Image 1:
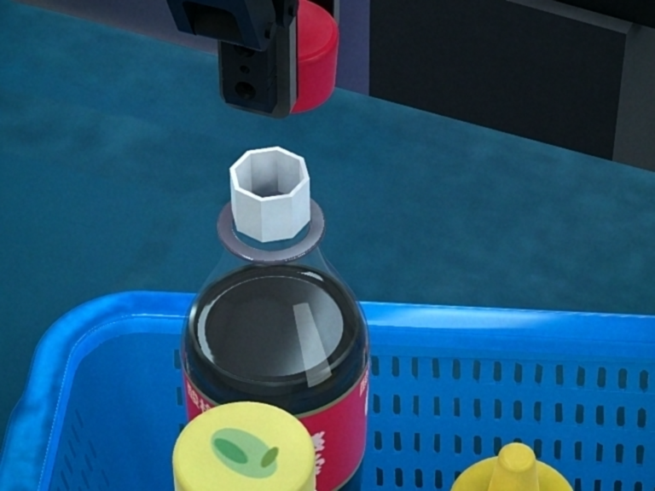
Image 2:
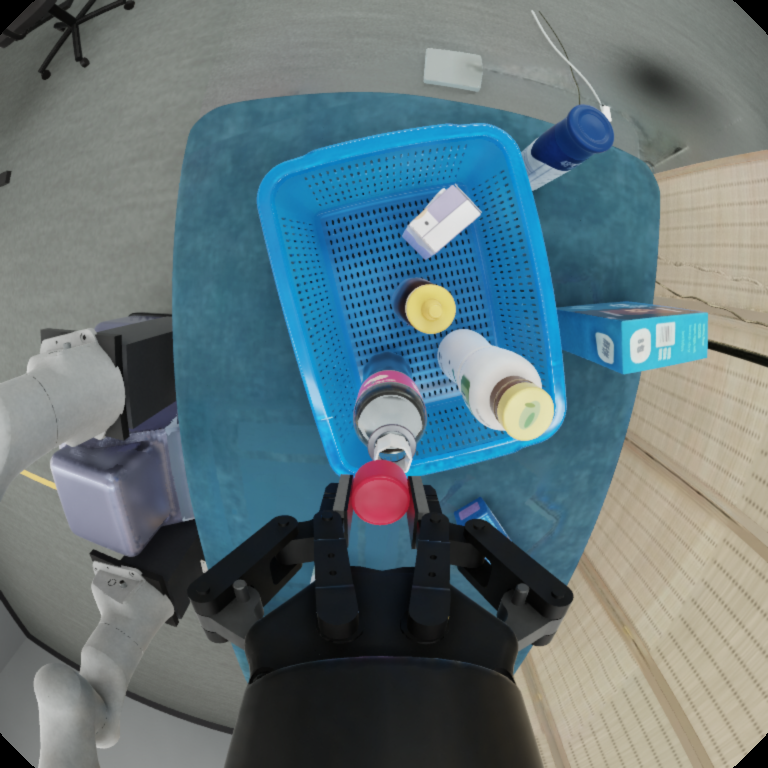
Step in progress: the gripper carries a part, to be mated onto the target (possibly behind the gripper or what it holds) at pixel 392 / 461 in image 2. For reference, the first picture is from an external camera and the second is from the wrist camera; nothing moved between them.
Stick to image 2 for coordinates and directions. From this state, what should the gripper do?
Swing the part's back end 4° away from the viewer, pivoting on its leading end. Shift the part 7.9 mm to the right and 3.1 mm away from the viewer. Then slide it straight on.
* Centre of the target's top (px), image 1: [269, 173]
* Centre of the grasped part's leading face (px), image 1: [284, 78]
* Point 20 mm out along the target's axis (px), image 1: [267, 124]
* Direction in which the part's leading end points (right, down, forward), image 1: [-0.06, 0.69, 0.72]
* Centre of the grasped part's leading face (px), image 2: [380, 484]
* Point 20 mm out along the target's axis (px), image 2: [393, 477]
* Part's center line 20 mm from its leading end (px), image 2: [380, 502]
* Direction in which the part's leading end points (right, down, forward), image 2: [-0.01, -0.20, 0.98]
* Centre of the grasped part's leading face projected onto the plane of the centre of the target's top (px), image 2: [380, 457]
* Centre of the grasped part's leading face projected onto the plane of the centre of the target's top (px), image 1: [286, 158]
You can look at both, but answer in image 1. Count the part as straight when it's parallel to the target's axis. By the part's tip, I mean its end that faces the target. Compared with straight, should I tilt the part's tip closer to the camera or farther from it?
Closer to the camera.
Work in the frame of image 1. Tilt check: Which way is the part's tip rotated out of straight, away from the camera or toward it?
The tip is rotated 2° away from the camera.
